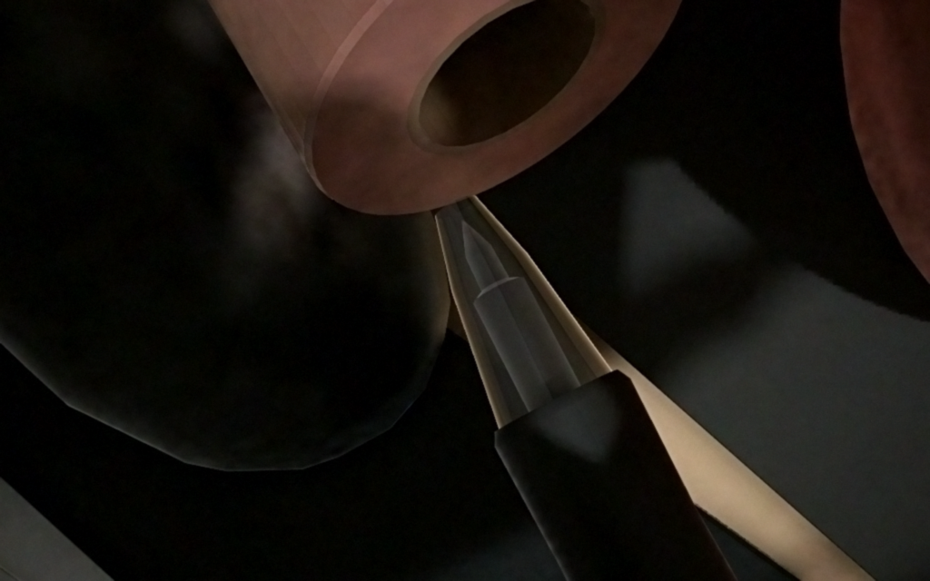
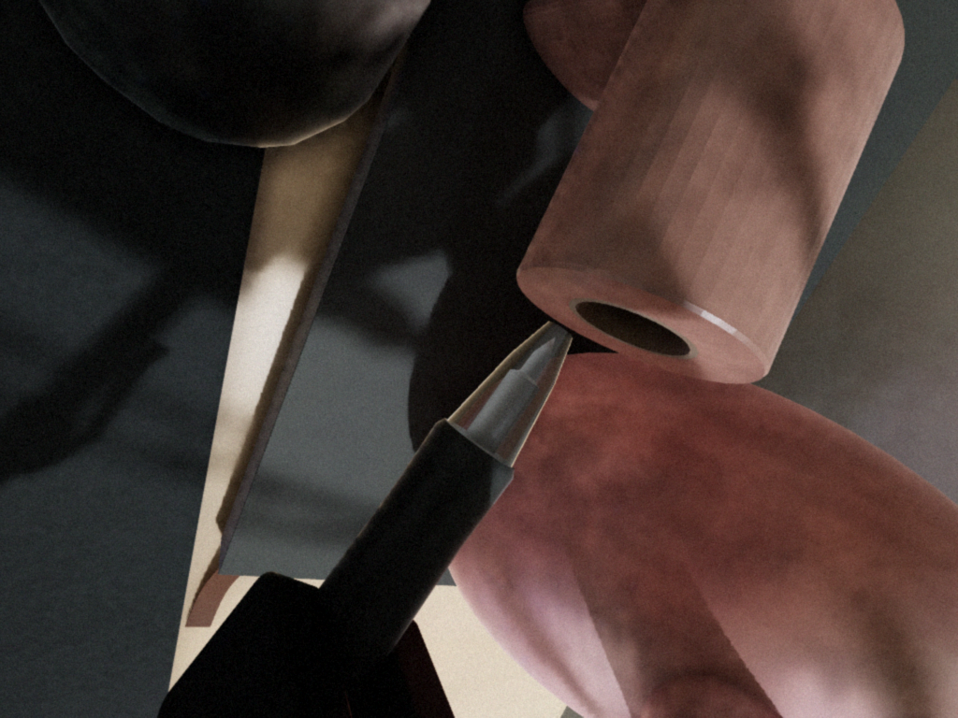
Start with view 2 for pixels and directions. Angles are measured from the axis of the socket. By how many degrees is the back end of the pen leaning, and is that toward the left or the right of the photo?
10°, toward the left.
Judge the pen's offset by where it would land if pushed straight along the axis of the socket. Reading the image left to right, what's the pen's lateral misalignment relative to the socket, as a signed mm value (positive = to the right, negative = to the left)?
-8 mm
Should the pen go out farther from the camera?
Yes
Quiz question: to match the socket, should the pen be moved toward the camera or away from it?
Away from it
